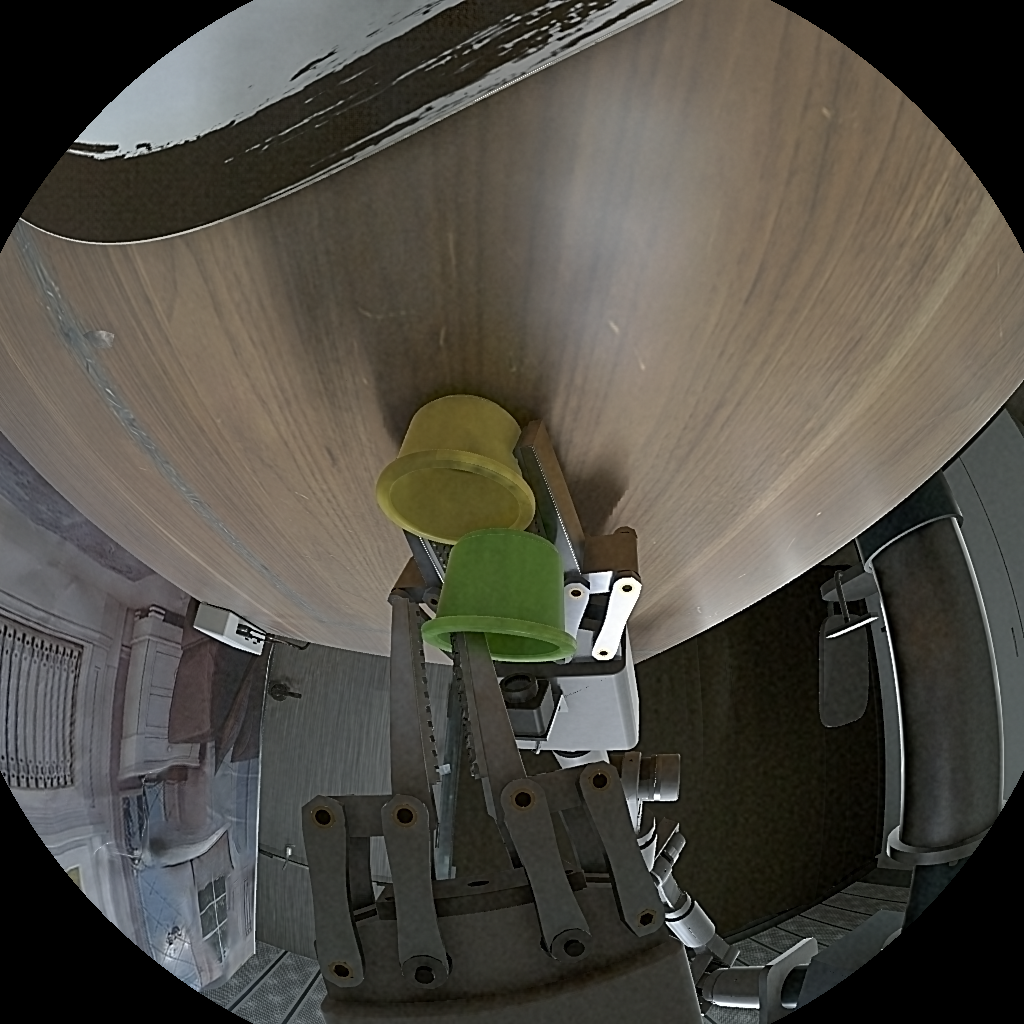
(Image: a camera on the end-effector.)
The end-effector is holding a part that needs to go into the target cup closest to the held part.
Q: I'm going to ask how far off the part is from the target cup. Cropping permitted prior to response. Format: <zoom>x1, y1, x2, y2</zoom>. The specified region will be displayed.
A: <zoom>250, 410, 660, 820</zoom>
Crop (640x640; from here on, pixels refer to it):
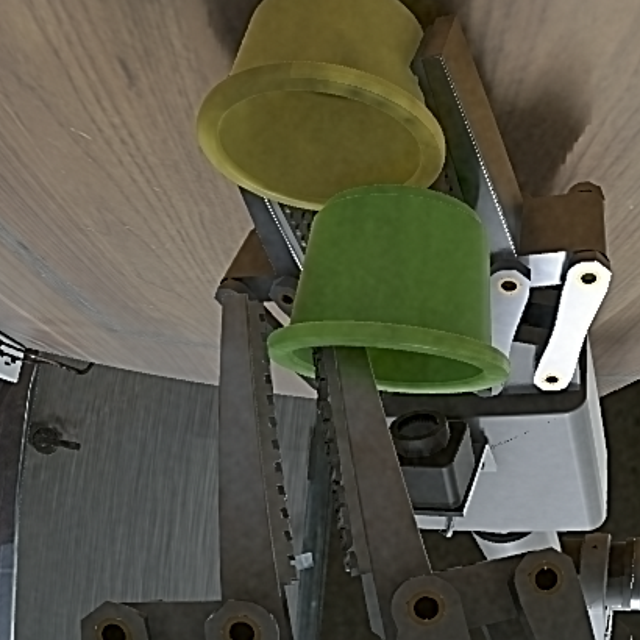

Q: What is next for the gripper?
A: Move the part 0.0201 m left and 0.0110 m to the near side. Then guide it straight in.

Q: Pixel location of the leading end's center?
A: (401,222)

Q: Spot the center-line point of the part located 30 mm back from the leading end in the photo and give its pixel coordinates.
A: (388,352)

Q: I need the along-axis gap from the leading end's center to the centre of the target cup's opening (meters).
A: 0.0085 m

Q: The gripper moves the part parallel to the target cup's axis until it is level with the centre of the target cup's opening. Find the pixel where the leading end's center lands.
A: (404,190)

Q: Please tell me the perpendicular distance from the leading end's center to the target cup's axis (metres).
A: 0.0229 m
